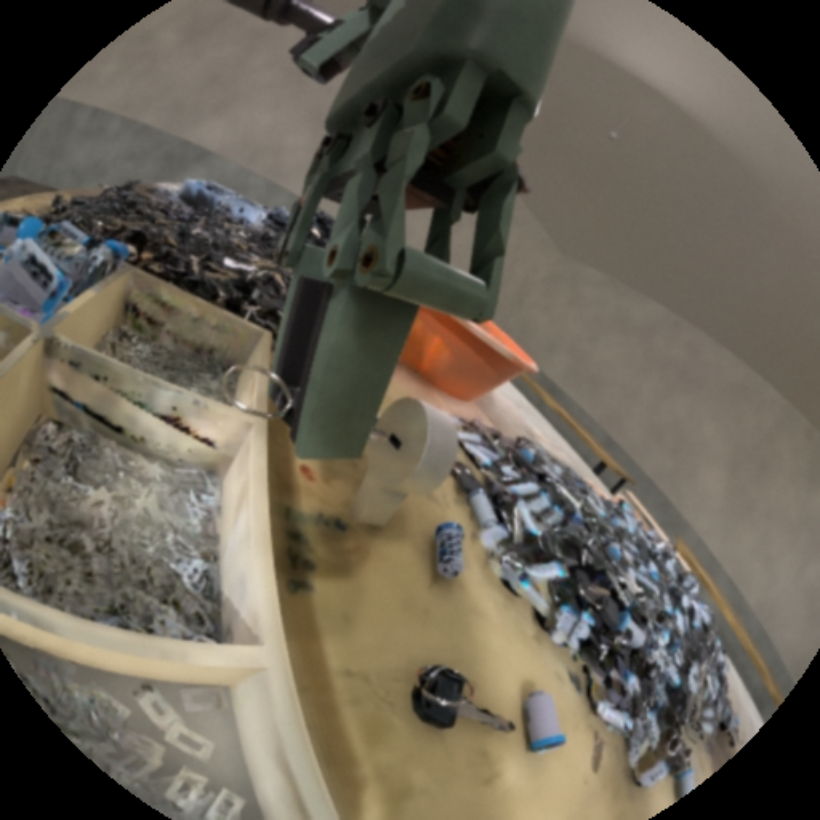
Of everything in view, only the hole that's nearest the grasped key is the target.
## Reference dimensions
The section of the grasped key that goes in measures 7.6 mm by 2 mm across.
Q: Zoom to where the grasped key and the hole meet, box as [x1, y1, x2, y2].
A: [310, 340, 480, 510]
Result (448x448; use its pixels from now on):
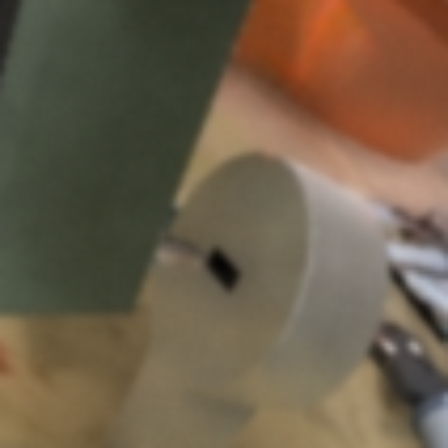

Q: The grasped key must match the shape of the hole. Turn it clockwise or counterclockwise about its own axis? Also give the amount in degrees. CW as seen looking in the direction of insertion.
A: Can't tell exactly from this view: somewhere between 5.0° clockwise and 33.0° counterclockwise. I'd look again from closer, or from another side.

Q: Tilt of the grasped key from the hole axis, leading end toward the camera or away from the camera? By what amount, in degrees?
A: Hard to tell from this view: probably between 6.0° away and 33.0° away. A closer look or another angle would help.

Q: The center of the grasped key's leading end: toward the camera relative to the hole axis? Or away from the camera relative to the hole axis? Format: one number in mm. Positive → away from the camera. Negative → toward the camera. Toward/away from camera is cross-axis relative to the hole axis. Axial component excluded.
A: 1.5

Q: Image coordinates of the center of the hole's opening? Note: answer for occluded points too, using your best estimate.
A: (222, 268)

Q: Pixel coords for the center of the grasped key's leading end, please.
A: (204, 259)

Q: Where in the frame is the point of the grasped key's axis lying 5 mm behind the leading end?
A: (183, 253)

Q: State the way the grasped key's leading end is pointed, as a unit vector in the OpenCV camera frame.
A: [0.63, 0.27, 0.73]

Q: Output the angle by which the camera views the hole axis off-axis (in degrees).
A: 54.3°

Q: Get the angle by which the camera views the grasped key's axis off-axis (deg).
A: 44.8°

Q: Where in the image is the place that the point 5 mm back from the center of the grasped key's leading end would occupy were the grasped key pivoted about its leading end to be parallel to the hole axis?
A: (180, 251)

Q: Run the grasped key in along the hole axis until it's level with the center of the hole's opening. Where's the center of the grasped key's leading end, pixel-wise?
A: (218, 264)
